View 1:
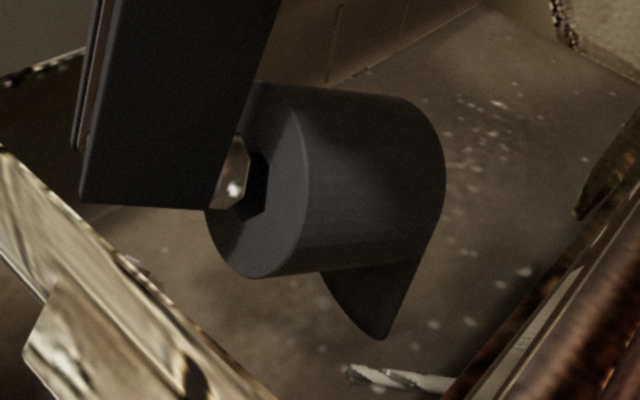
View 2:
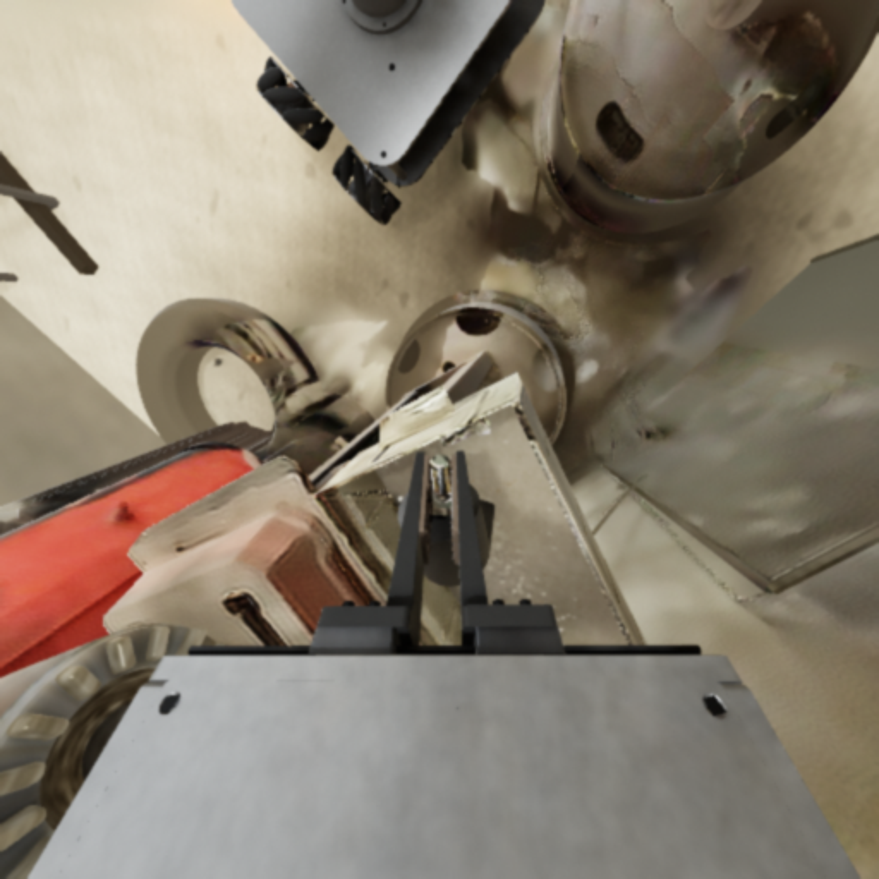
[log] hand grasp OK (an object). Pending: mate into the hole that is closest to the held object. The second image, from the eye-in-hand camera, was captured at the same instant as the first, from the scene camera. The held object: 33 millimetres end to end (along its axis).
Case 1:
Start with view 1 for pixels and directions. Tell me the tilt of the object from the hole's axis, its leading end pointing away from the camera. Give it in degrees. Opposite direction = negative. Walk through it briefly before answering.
Leading end at (235, 171)
10 mm back along its center line: (195, 166)
If it were straight, that would be at (197, 171)
The difference has a component of 2.5 px away from the camera
At about 2.04 px/mm, that's 2.5 / 2.04 = 1.2 mm
Its rear end leans asin(1.2 / 10) = 7° that way, so its leading end points towards the camera
Final answer: -7

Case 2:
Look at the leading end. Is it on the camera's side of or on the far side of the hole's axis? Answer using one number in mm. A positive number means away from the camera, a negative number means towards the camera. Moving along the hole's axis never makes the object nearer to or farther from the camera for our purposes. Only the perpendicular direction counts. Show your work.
View 1: leading end at (235, 171), hole at (246, 180)
View 2: leading end at (443, 504), hole at (438, 506)
Let g be the gap along the axis, d the offset away from view 1's camera, and s the offset downward in view 1
s ≈ -2.0 mm
In view 1 it looks 2.5 mm out along the axis: 0.85 g + 0.52 d = 2.5
In view 2 it looks 3.1 mm across the axis (right is positive): 0.95 d - 0.31 s = 3.1
Solving: g = 1.3 mm, d = 2.6 mm
Final answer: 2.6

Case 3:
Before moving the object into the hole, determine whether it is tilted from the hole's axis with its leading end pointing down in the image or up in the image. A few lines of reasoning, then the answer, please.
Leading end at (235, 171)
10 mm back along its center line: (195, 166)
If it were straight, that would be at (197, 171)
The difference has a component of 4.9 px up in the image
At about 4.43 px/mm, that's 4.9 / 4.43 = 1.1 mm
Its rear end leans asin(1.1 / 10) = 6° that way, so its leading end points down in the image
Final answer: down
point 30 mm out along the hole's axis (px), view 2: (424, 467)
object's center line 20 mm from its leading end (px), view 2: (441, 478)
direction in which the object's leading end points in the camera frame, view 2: [0.05, 0.77, 0.64]
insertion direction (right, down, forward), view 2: [0.21, 0.77, 0.61]
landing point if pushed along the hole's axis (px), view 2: (443, 505)
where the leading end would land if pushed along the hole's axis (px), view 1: (240, 171)

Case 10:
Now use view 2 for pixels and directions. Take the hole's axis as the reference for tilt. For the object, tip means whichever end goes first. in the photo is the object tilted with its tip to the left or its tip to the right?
left

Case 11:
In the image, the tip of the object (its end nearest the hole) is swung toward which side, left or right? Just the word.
left
